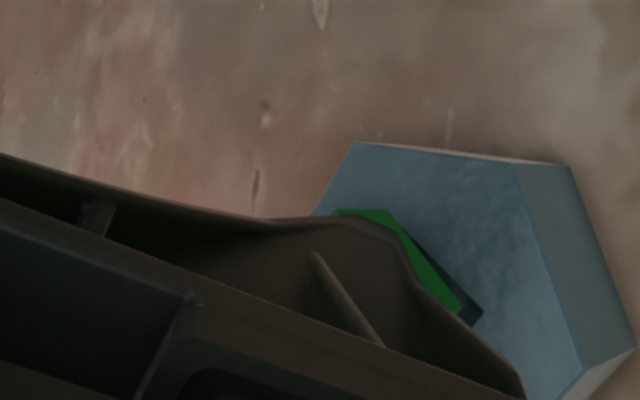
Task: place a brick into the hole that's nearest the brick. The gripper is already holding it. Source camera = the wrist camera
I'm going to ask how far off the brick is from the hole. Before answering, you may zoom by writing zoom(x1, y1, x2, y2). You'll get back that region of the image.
zoom(270, 30, 640, 400)
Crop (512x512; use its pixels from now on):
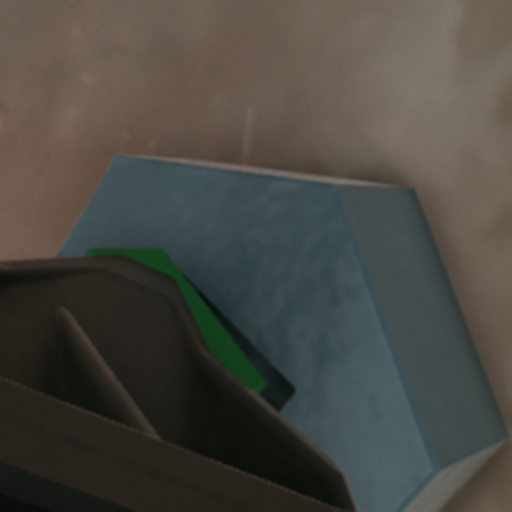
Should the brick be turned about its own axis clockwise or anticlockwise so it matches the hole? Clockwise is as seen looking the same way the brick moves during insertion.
anticlockwise
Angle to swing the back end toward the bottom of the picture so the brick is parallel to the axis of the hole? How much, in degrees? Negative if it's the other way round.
1
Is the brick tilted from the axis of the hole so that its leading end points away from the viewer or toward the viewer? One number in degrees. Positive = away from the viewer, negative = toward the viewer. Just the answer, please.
-1
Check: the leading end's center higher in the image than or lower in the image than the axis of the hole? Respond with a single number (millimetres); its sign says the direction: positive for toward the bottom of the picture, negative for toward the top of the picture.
-4
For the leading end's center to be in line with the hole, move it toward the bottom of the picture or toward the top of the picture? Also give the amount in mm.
down, 4 mm
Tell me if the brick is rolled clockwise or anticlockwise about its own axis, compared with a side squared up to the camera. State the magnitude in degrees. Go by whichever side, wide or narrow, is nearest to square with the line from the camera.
anticlockwise, 33°
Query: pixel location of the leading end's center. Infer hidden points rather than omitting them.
[161, 370]
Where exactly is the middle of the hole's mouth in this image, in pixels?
[186, 389]
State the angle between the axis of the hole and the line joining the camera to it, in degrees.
37°
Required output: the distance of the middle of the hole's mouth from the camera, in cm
18.5 cm
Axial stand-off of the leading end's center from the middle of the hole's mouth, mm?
7 mm
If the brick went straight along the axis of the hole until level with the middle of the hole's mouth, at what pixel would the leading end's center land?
[183, 366]
